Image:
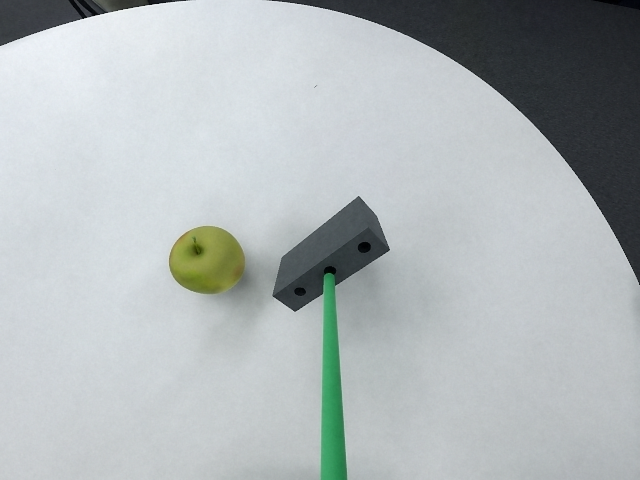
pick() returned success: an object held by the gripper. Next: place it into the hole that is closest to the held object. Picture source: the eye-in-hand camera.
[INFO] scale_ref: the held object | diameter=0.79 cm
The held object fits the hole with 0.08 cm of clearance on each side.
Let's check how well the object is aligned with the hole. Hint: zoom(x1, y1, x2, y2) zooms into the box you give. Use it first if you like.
zoom(290, 230, 390, 330)
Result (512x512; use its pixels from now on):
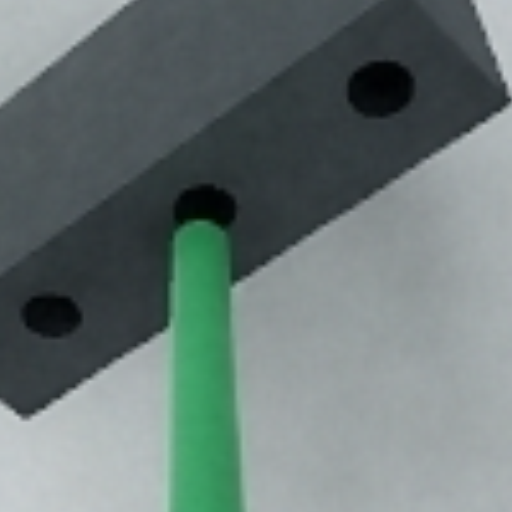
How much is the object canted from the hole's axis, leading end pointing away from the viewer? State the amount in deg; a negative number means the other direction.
12
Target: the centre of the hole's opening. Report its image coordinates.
(205, 210)
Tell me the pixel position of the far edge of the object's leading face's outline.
(201, 269)
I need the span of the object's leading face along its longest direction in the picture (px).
55 px
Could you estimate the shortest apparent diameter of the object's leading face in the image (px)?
48 px
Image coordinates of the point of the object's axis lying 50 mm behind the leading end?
(206, 484)
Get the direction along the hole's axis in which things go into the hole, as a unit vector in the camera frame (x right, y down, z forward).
[0.02, -0.55, 0.84]
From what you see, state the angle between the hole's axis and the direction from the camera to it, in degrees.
40°
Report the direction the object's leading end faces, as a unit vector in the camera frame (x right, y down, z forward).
[0.02, -0.36, 0.93]
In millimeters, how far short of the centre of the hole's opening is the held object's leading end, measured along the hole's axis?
6.5 mm
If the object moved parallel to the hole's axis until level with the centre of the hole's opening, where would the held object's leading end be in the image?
(199, 215)
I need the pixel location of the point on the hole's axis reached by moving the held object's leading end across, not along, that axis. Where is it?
(206, 240)
